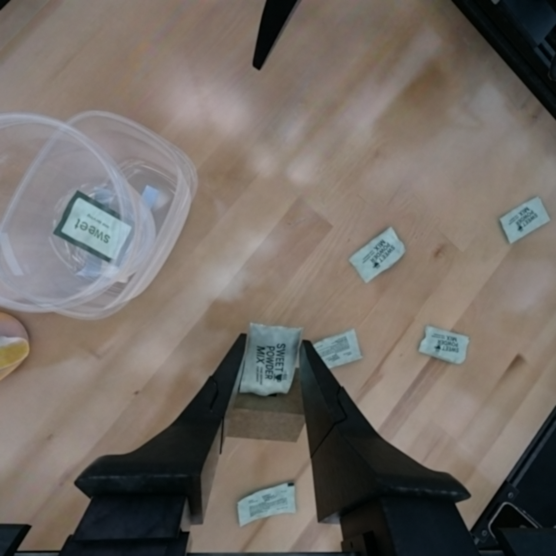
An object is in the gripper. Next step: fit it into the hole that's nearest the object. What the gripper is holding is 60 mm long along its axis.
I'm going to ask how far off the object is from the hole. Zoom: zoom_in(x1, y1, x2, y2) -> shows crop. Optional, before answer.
zoom_in(210, 310, 330, 430)
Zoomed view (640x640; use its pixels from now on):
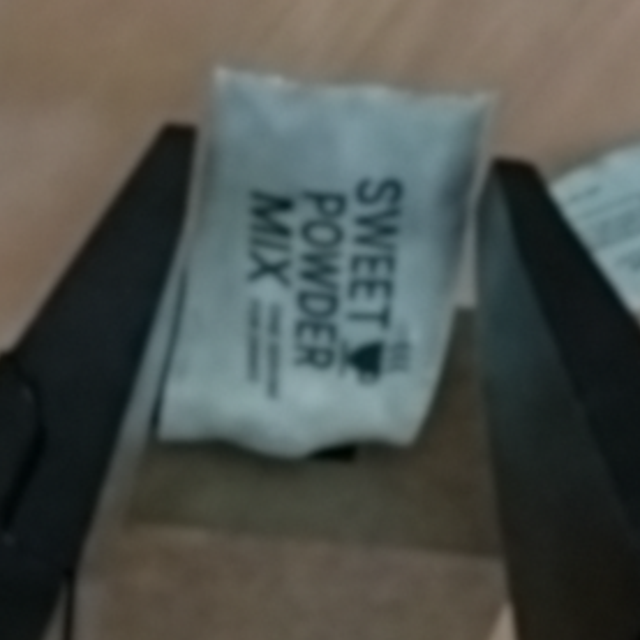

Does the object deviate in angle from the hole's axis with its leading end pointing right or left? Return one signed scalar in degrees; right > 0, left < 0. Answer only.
2

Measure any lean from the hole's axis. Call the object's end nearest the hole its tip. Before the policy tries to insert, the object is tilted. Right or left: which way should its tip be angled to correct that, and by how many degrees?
Left, 2 degrees

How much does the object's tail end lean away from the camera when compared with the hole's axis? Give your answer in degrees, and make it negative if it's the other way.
1

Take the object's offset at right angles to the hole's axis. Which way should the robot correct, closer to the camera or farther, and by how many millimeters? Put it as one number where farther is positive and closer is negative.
+2 mm

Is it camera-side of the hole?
Yes.

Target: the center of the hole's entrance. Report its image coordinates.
[241, 426]

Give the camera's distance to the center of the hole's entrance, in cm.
16.4 cm

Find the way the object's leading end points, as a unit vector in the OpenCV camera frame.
[-0.17, 0.89, 0.41]

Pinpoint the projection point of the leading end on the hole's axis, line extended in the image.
[243, 419]

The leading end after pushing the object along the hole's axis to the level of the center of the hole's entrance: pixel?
[283, 452]
